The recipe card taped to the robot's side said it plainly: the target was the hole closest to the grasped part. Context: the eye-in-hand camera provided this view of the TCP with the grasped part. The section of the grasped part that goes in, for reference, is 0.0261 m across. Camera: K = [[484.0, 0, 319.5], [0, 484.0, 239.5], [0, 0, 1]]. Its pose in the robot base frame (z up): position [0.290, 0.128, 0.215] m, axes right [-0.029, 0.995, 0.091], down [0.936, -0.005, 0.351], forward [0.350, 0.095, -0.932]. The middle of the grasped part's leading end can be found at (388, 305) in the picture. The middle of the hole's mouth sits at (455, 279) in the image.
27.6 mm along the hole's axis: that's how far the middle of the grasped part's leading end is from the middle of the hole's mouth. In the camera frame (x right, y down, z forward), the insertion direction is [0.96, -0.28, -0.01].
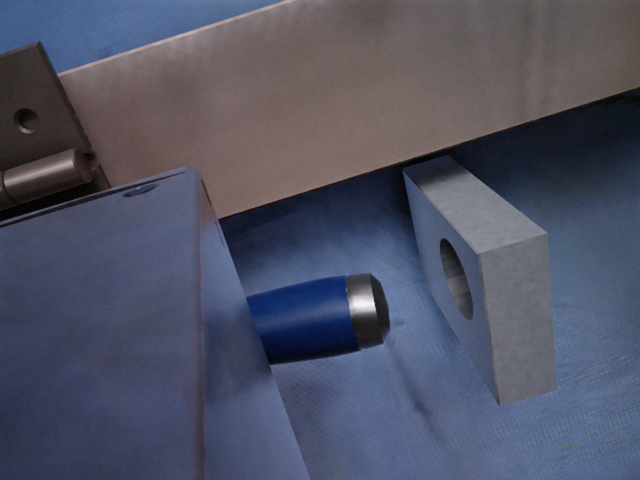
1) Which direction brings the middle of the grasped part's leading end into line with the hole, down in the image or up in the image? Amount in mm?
Up, 2.2 mm
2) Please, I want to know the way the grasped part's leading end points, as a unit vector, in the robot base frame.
[-0.26, 0.96, 0.13]
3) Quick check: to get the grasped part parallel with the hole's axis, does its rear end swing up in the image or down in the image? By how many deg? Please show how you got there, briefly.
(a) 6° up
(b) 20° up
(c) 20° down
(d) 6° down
Leading end at (388, 305)
30 mm back along its center line: (302, 321)
If it were straight, that would be at (303, 330)
The difference has a component of 8.8 px up in the image
At about 2.97 px/mm, that's 8.8 / 2.97 = 3.0 mm
Its rear end leans asin(3.0 / 30) = 6° that way, so its leading end points down in the image
Answer: d
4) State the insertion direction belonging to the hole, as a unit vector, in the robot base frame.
[-0.30, 0.95, 0.00]
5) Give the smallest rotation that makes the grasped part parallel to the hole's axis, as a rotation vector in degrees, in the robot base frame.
[-7, -2, 2]
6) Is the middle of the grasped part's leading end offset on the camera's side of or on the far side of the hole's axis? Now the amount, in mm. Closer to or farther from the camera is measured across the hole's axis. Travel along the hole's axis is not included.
Camera's side, 14.5 mm
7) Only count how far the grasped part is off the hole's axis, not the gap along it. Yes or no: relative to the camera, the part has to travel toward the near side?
No
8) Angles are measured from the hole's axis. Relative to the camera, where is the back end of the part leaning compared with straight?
Away from the camera
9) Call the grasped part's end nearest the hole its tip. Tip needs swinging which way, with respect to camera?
Away from the camera.
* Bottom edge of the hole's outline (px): (469, 320)
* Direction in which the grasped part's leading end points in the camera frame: [0.97, -0.20, -0.12]
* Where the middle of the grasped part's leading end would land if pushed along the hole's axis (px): (467, 282)
